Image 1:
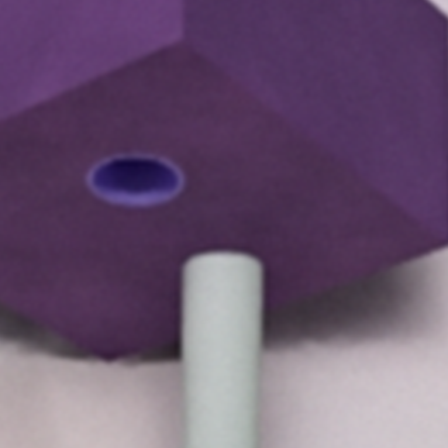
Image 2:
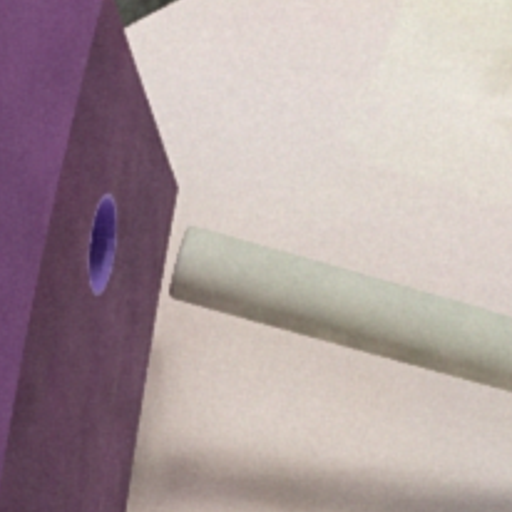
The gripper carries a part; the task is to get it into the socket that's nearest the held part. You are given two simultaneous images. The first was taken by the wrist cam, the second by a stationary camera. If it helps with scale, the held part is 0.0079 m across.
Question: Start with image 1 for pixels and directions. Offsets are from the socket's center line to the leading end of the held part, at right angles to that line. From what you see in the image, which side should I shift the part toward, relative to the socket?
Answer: The left
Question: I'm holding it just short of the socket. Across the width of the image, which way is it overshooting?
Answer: To the right.
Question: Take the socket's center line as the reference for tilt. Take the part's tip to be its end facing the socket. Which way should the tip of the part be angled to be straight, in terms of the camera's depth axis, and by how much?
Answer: Away from the camera, 12°
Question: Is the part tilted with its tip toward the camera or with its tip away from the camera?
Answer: It's tilted 12° with its tip toward the camera.
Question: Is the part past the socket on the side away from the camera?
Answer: Yes
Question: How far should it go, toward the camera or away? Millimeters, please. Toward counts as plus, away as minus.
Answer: +7.1 mm
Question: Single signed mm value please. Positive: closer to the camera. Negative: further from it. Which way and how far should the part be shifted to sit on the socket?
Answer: 7.1
